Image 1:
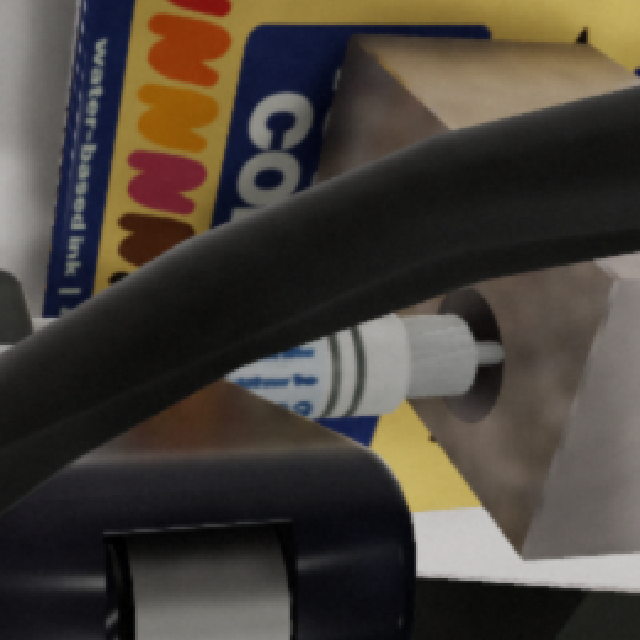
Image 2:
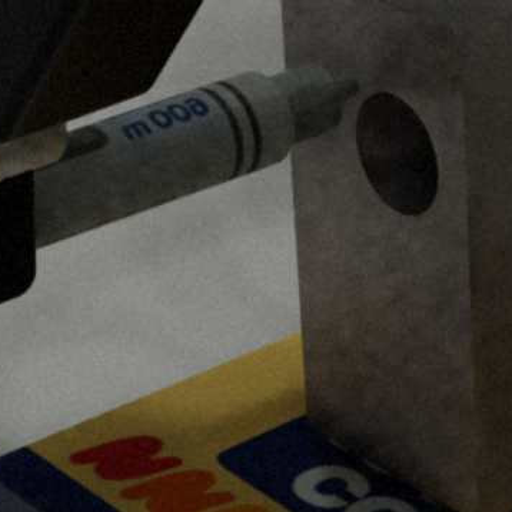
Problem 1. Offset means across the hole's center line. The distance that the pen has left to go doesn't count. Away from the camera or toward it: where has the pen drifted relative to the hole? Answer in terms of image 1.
Toward it

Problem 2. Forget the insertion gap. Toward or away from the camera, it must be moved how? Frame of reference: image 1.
Away from the camera

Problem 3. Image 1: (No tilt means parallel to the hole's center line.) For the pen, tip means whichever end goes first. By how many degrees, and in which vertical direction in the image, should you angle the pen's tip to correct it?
1.5° down

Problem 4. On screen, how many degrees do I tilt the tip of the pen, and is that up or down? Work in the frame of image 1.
1.5°, down
